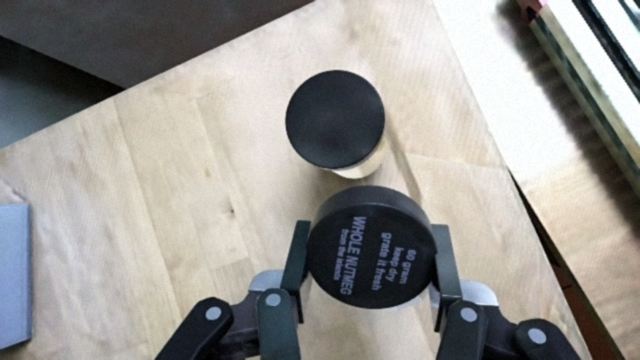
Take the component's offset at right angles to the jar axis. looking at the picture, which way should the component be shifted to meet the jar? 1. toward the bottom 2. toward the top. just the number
1
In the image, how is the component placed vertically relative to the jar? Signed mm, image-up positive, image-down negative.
+10.8 mm
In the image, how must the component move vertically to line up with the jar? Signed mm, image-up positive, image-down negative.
-10.8 mm
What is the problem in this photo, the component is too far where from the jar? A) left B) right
A
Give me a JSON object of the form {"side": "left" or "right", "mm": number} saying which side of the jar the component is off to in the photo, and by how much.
{"side": "left", "mm": 7.2}
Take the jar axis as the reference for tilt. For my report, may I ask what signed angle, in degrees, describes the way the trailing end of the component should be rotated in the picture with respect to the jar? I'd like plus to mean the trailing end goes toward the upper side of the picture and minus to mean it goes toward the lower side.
+31°
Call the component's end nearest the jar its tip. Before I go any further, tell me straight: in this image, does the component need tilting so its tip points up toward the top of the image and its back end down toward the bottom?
No
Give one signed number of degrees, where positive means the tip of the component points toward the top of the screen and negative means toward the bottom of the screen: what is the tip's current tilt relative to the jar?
31
